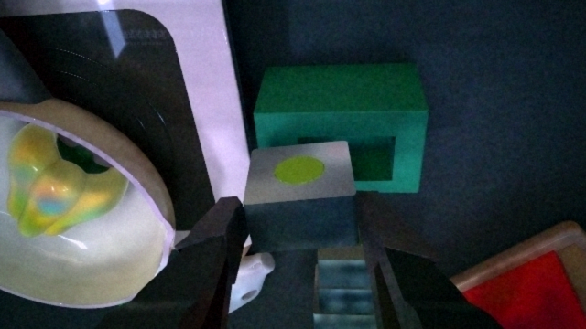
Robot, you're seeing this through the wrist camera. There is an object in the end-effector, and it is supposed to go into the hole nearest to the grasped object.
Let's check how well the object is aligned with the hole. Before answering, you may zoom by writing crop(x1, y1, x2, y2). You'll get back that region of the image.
crop(150, 20, 450, 320)
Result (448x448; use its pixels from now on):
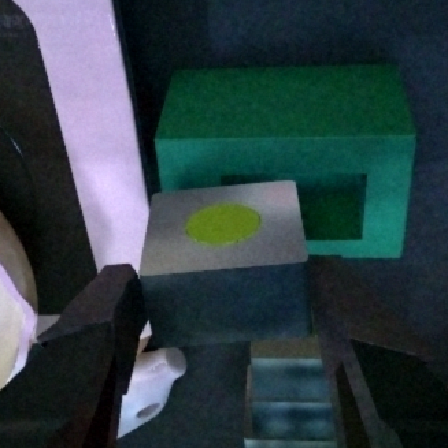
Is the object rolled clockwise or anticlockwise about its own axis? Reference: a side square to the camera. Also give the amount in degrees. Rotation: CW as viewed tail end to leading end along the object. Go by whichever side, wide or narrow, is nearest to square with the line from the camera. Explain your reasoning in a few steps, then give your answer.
Across its leading end, its midline runs from (159,226) to (297,214)
Square to the camera, that would run from (158,220) to (297,220)
So it's rolled about 6° anticlockwise
So: 6° anticlockwise
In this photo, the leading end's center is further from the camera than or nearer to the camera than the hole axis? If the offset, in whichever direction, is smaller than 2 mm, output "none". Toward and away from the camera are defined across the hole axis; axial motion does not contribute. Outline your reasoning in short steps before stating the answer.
Leading end at (227,220), hole at (293,208)
Gap along the axis ≈ 6.6 mm
Pushed straight in, it lands at (229,205)
Its miss has a component of 0.4 px further from the camera
Scale that way ≈ 2.86 px/mm
Offset = 0.4 / 2.86 = 0.1 mm
So: none
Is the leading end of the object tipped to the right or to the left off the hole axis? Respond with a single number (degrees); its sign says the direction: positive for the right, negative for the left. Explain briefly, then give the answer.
Leading end at (227,220)
30 mm back along its center line: (227,287)
If it were straight, that would be at (219,298)
The difference has a component of 8.5 px to the right
At about 4.22 px/mm, that's 8.5 / 4.22 = 2.0 mm
Its tail end leans asin(2.0 / 30) = 4° that way, so its leading end points to the left
So: -4
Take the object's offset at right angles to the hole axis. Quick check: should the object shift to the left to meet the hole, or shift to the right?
It should shift to the right.
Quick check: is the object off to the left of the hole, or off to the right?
It's off to the left.
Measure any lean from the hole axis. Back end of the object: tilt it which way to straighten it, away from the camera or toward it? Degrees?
Away from the camera, 6°
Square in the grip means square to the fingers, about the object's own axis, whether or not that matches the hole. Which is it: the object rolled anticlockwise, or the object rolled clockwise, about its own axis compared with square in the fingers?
Anticlockwise
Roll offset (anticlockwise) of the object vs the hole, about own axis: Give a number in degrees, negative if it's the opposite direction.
3
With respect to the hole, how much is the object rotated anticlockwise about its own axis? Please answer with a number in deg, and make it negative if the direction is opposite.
3
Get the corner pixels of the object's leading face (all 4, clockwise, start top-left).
(152,192), (294,179), (299,246), (165,258)
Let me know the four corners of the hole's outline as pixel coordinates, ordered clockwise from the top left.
(220,174), (367,172), (362,240), (225,240)
